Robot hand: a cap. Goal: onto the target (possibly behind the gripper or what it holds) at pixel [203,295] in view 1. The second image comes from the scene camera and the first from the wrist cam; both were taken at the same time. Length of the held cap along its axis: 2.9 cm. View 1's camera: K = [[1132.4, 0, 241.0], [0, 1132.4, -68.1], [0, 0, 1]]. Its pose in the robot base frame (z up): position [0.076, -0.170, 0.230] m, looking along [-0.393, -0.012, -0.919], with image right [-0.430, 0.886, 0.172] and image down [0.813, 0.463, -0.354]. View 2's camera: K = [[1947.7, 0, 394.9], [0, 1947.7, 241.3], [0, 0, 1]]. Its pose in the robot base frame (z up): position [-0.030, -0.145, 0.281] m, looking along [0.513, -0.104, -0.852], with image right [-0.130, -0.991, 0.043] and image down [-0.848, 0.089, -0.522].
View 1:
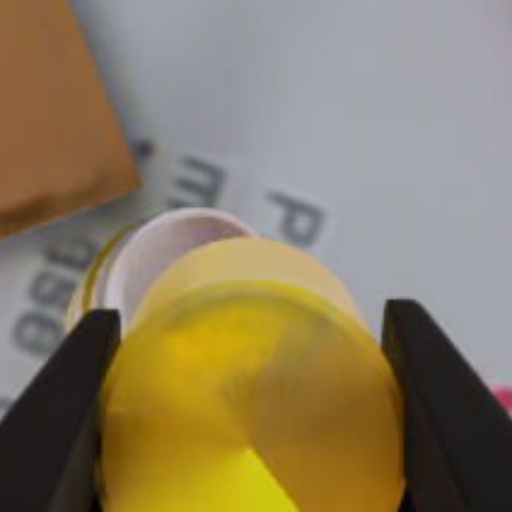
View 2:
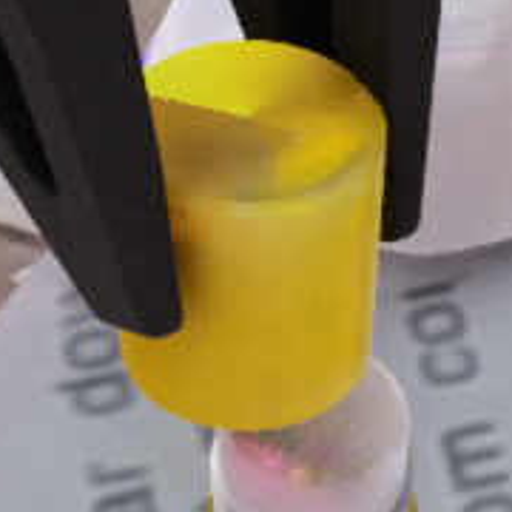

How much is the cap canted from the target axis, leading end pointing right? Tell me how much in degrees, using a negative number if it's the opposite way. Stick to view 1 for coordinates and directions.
9
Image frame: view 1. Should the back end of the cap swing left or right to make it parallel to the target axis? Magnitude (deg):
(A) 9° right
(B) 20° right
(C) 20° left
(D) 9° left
A
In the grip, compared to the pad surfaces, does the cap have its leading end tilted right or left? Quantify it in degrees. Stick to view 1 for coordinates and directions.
0°
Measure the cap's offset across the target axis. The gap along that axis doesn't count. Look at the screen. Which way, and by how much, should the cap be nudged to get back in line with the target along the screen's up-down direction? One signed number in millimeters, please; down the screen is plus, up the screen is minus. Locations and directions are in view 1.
-7.1 mm
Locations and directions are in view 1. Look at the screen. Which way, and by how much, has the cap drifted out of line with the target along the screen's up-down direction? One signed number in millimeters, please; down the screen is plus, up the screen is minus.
+7.1 mm
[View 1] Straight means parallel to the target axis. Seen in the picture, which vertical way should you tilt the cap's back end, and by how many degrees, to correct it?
Up, 13°
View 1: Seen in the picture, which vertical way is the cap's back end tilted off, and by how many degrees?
Down, 13°
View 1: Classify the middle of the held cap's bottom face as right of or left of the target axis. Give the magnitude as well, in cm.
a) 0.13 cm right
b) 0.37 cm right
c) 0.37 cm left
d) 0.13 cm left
b
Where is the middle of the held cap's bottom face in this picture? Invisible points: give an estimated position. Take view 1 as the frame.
(247, 363)
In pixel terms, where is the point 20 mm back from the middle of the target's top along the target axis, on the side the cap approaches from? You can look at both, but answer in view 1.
(232, 283)
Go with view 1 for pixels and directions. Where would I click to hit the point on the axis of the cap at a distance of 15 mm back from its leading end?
(248, 400)
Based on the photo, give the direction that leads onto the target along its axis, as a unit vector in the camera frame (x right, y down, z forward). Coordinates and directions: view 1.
[-0.17, 0.35, 0.92]
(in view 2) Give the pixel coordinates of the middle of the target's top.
(313, 404)
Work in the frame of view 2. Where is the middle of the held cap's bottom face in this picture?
(246, 337)
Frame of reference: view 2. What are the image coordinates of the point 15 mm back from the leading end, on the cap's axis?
(247, 229)
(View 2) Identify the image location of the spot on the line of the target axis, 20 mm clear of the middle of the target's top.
(315, 310)
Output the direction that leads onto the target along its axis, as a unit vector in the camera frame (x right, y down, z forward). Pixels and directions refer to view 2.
[-0.04, 0.52, 0.85]
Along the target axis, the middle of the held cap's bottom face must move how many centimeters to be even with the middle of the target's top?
0.72 cm
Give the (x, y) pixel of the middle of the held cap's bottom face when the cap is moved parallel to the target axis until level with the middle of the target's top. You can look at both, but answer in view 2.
(247, 369)
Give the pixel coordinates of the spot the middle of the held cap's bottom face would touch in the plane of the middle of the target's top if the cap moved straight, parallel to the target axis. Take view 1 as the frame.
(235, 363)
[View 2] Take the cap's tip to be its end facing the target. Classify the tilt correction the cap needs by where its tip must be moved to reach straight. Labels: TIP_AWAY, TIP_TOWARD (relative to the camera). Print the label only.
TIP_AWAY
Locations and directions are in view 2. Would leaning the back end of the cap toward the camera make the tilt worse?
No
